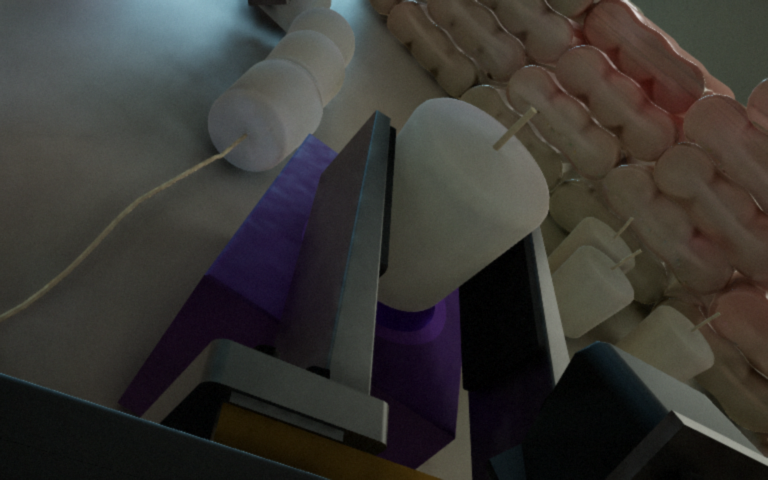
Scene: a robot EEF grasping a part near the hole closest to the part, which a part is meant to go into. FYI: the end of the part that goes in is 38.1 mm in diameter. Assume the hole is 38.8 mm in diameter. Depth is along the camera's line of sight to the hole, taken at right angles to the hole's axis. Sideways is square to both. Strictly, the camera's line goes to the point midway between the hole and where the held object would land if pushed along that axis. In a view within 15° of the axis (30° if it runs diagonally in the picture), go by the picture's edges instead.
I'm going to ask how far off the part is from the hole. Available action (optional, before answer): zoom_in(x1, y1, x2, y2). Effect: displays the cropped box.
zoom_in(230, 20, 610, 400)
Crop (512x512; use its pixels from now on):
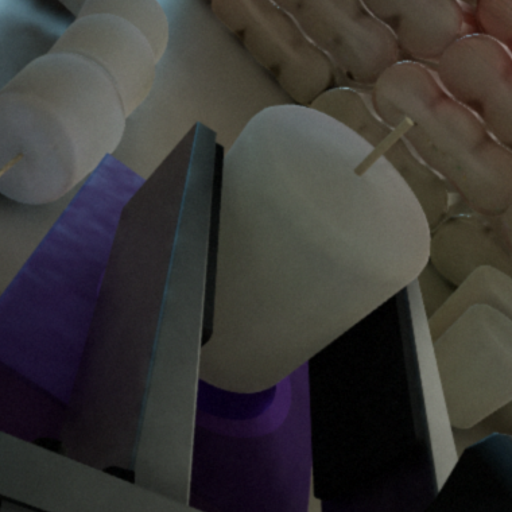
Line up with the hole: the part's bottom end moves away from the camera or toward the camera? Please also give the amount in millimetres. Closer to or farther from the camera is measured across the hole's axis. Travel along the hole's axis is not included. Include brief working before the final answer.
Lower end at (214, 323), hole at (198, 339)
Gap along the axis ≈ 4.1 mm
Pushed straight in, it lands at (202, 335)
Its miss has a component of 5.1 px away from the camera
Scale that way ≈ 2.69 px/mm
Offset = 5.1 / 2.69 = 1.9 mm
So: Toward, 1.9 mm
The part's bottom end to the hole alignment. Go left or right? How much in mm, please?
Left, 0.1 mm
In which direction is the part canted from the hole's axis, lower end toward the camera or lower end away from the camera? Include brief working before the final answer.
If it were straight, the part would be seen about 59° from end-on
It's seen about 51° from end-on
Its rear end leans 59 - 51 = 8° toward the camera, so its lower end points away from the camera
So: Away
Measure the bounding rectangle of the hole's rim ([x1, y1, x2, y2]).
[114, 266, 276, 419]
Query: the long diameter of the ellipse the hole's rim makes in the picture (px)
195 px
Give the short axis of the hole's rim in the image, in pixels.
106 px
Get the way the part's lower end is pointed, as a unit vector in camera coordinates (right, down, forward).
[-0.53, 0.58, 0.62]
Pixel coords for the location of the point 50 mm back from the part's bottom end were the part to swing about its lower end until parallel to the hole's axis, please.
(384, 135)
